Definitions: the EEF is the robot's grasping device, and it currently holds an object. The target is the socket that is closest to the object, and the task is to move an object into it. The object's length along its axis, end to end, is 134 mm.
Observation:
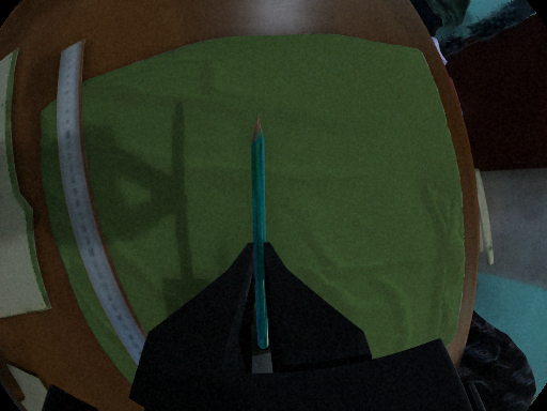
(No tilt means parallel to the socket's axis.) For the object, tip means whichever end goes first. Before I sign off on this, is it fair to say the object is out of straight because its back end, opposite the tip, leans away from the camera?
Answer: No
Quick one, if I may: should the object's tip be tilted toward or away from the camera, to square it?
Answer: Toward
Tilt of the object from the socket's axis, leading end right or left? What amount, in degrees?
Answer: 0°
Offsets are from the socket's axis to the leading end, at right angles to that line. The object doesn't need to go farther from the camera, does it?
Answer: Yes, it does.
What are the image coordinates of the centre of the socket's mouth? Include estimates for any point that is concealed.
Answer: (263, 346)
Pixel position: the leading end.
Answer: (263, 345)
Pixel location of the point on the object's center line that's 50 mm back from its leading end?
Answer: (260, 273)
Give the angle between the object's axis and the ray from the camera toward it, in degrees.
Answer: 50°
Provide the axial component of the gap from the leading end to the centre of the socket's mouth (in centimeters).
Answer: 0.3 cm
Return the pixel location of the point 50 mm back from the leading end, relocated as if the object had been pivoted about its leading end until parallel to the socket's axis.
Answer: (259, 272)
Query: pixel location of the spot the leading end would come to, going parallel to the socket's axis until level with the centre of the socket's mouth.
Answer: (263, 348)
